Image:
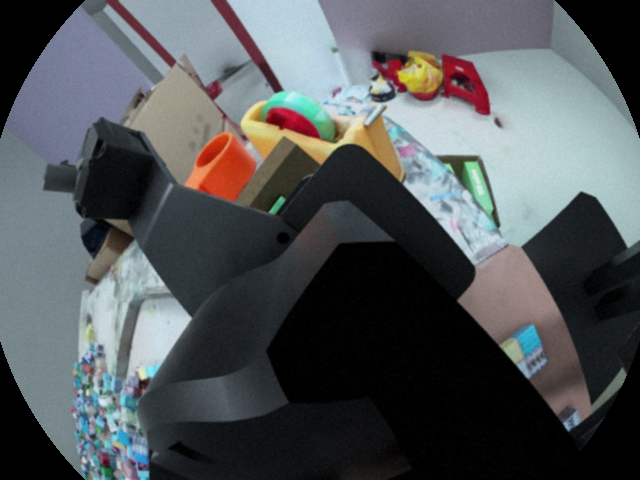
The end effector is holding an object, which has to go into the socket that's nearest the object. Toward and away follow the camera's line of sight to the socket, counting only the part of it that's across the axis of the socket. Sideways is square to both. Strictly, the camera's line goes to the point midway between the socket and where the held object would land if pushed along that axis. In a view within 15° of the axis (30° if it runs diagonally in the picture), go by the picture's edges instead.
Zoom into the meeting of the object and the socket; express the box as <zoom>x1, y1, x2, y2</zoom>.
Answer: <zoom>220, 170, 320, 270</zoom>
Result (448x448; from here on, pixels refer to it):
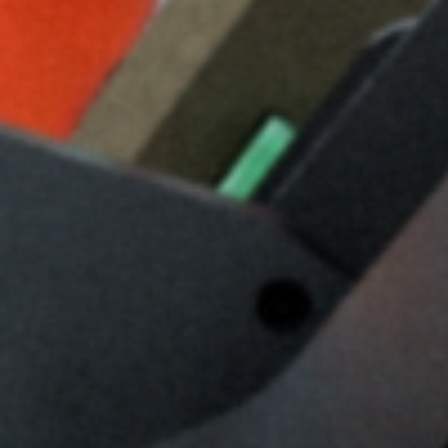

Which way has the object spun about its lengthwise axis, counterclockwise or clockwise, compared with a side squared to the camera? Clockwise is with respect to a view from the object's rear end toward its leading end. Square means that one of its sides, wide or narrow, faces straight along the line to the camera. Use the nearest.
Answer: Counterclockwise

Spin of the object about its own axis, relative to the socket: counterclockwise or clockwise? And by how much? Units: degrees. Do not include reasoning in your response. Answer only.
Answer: 1° counterclockwise

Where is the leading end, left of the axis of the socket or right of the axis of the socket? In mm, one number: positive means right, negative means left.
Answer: 0.0

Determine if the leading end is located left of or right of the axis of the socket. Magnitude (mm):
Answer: 0.0 mm

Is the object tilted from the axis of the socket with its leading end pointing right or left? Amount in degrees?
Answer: 4° left

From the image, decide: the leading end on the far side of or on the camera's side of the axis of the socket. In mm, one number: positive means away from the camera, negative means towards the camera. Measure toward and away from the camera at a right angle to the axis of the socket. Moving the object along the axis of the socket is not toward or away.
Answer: -3.7

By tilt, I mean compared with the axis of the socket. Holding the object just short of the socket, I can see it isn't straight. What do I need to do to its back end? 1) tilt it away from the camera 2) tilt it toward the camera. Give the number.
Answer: 2
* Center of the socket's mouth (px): [270, 176]
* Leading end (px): [268, 174]
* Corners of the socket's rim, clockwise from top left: [267, 107], [344, 149], [274, 239], [193, 205]
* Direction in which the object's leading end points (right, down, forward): [-0.68, -0.66, 0.32]
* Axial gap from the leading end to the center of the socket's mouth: 2.9 mm
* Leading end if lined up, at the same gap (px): [278, 185]
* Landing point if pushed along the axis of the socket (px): [261, 165]
